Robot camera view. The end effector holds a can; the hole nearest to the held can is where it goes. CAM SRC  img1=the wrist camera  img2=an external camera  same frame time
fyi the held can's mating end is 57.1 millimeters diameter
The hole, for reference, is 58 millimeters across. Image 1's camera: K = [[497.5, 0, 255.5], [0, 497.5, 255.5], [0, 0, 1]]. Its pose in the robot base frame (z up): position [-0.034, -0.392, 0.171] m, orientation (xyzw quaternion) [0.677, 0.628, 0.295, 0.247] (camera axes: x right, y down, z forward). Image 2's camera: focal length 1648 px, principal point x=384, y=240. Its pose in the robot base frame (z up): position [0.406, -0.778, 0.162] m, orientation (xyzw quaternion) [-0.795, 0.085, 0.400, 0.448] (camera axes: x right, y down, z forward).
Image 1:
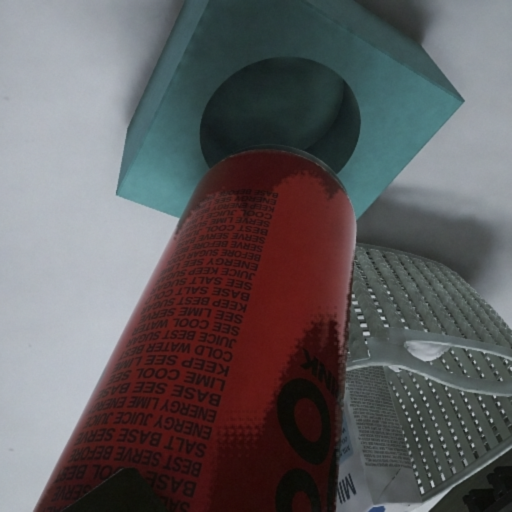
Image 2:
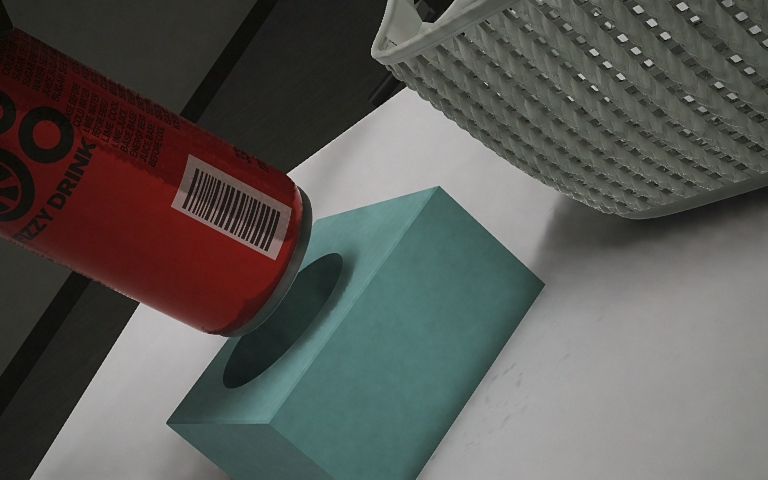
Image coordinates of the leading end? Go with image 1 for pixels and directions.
x=275, y=209
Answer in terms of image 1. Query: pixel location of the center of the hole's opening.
x=280, y=136
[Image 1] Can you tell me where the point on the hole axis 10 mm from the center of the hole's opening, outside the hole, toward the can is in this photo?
x=284, y=151
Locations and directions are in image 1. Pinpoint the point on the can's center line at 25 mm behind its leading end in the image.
x=262, y=255
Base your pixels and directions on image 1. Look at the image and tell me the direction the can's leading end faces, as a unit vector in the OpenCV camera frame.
[0.19, -0.66, 0.73]
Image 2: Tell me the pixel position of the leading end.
x=265, y=263
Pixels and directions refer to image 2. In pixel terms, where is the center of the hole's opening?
x=282, y=319
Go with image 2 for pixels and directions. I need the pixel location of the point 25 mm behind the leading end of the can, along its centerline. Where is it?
x=200, y=230
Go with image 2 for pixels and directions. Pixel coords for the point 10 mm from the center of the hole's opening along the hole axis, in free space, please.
x=260, y=300
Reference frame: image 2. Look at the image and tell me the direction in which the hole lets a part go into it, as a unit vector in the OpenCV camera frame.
[0.71, 0.64, 0.28]
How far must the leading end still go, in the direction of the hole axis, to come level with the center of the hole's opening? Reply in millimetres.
20.3 mm
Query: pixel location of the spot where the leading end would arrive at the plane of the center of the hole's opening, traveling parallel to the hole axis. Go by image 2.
x=311, y=303
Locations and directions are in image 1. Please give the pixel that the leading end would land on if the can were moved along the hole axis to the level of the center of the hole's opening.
x=269, y=175
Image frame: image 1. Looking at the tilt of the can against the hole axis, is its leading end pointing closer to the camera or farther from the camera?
farther
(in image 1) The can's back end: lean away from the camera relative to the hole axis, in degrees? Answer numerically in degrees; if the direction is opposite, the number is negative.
-6
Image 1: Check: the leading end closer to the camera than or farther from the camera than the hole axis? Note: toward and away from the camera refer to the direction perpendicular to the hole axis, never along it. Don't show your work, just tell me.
farther
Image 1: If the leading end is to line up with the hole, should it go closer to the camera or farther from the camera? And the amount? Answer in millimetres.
15.9 mm closer
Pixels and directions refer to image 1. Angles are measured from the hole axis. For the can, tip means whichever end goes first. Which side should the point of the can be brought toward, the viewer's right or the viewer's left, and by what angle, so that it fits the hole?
The viewer's left, 15°
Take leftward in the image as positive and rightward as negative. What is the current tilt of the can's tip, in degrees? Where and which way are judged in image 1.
-15°
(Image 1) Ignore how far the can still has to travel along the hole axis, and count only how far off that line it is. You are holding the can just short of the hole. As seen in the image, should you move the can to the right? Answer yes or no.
Yes
